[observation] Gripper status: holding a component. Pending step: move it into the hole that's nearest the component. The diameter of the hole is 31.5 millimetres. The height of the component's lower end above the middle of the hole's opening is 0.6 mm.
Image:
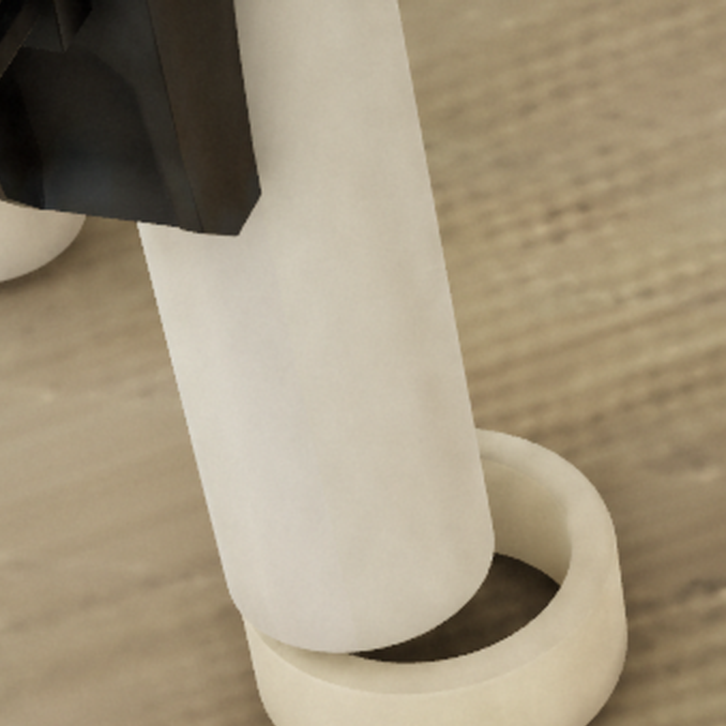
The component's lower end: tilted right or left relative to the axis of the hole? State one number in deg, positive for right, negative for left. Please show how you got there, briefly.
Lower end at [360, 556]
50 mm back along its center line: [285, 200]
If it were straight, that would be at [293, 202]
The difference has a component of 7.9 px left
At about 9.98 px/mm, that's 7.9 / 9.98 = 0.8 mm
Its back end leans asin(0.8 / 50) = 1° that way, so its lower end points right
=> +1
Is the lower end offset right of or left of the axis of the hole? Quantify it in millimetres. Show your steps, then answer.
Lower end at [360, 556], hole at [424, 551]
Gap along the axis ≈ 0.6 mm
Pushed straight in, it lands at [360, 560]
Its miss has a component of 63.9 px left
Scale that way ≈ 9.21 px/mm
Offset = 63.9 / 9.21 = 6.9 mm
=> Left, 6.9 mm
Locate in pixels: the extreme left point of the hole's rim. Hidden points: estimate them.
[276, 578]
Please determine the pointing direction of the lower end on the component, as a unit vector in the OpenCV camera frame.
[0.15, 0.70, 0.69]
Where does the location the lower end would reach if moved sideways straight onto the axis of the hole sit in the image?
[423, 547]
